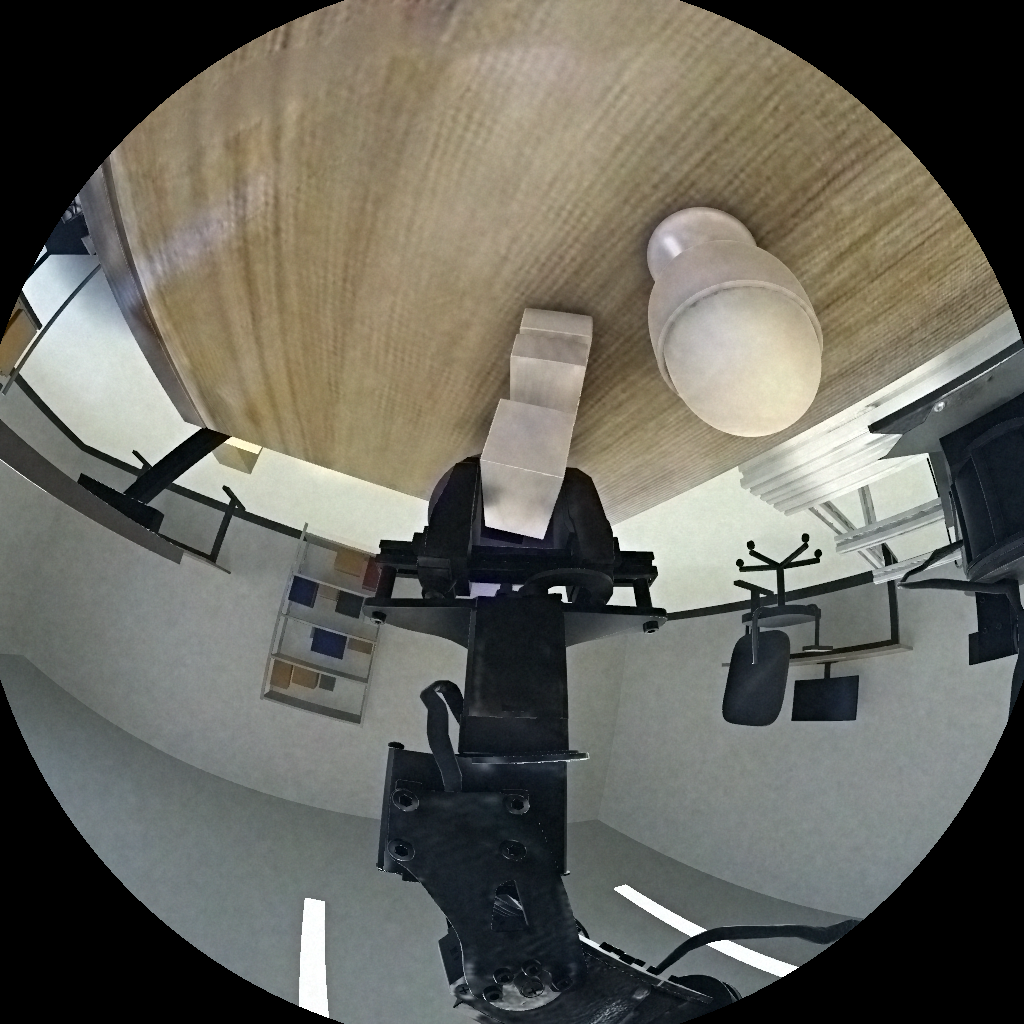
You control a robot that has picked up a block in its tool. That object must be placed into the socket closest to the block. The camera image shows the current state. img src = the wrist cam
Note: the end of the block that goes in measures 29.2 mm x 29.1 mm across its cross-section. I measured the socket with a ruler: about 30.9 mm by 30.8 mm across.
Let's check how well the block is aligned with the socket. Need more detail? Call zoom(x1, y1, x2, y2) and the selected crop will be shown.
zoom(390, 370, 590, 570)
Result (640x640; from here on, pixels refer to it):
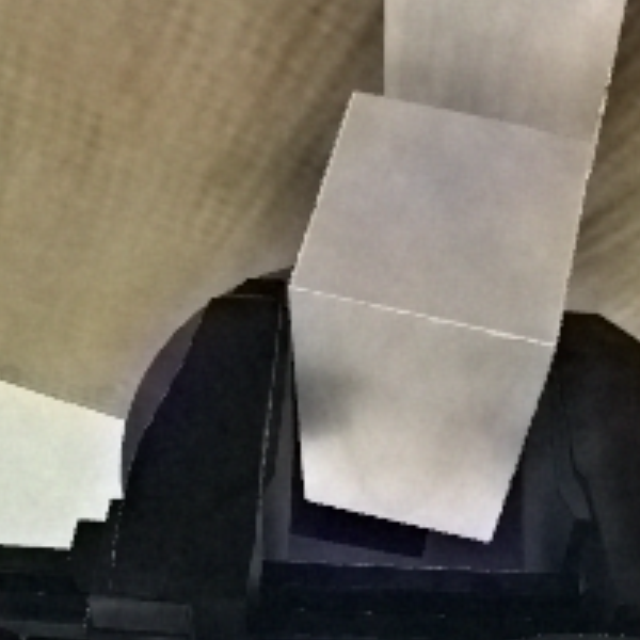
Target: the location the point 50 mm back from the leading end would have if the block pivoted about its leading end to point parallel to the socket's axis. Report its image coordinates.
(438, 267)
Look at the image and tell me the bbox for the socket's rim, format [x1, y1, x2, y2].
[226, 349, 455, 559]
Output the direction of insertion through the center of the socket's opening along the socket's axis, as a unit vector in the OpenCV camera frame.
[-0.03, 0.39, 0.92]
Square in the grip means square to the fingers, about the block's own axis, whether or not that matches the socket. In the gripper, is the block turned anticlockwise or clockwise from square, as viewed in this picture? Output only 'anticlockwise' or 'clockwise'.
clockwise
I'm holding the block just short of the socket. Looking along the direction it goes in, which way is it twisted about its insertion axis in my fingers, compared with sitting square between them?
Clockwise
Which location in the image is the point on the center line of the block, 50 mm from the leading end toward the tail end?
(440, 266)
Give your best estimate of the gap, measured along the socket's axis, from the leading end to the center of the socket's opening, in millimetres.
3 mm
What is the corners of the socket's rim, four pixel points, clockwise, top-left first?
(270, 349), (455, 382), (422, 559), (226, 521)
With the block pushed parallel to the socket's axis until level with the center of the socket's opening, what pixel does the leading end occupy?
(416, 445)
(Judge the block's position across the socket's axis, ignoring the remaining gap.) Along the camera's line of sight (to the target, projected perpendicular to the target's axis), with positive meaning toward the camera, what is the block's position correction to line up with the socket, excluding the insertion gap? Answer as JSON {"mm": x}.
{"mm": 2}
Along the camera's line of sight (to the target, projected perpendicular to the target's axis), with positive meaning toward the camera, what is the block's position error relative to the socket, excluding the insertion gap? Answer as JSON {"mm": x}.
{"mm": -2}
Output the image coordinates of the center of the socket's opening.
(343, 450)
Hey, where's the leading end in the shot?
(417, 437)
